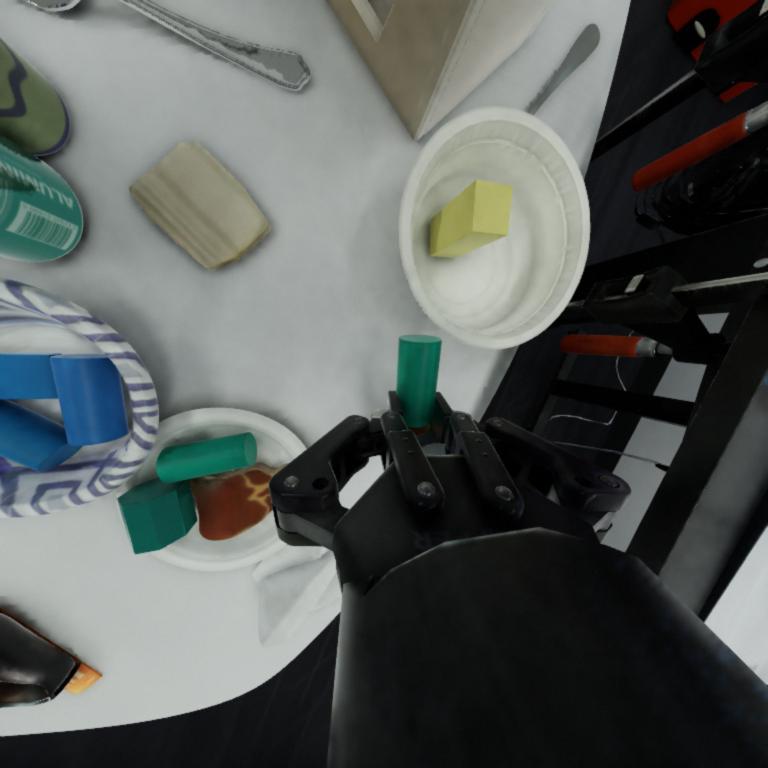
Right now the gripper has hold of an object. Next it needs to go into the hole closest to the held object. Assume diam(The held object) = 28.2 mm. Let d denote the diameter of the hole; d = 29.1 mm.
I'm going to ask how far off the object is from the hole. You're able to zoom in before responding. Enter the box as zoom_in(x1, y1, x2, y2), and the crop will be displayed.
zoom_in(330, 310, 500, 480)
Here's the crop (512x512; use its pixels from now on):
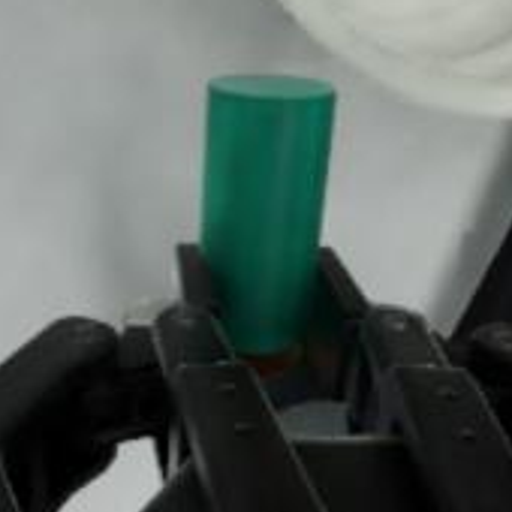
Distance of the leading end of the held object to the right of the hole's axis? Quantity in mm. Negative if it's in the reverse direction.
2.0
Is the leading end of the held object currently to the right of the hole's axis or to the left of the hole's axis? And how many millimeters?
2.0 mm right
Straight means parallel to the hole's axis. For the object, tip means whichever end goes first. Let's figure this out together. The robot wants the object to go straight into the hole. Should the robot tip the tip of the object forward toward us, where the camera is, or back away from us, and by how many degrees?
Back away from us, 6 degrees.
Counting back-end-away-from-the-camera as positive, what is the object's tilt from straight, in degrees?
6 degrees
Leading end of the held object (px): (251, 324)
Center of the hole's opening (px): (242, 339)
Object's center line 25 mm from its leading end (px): (259, 231)
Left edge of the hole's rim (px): (185, 335)
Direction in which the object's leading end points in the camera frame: [-0.02, 0.93, 0.37]
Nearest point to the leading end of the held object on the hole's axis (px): (243, 323)
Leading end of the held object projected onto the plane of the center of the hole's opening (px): (251, 340)
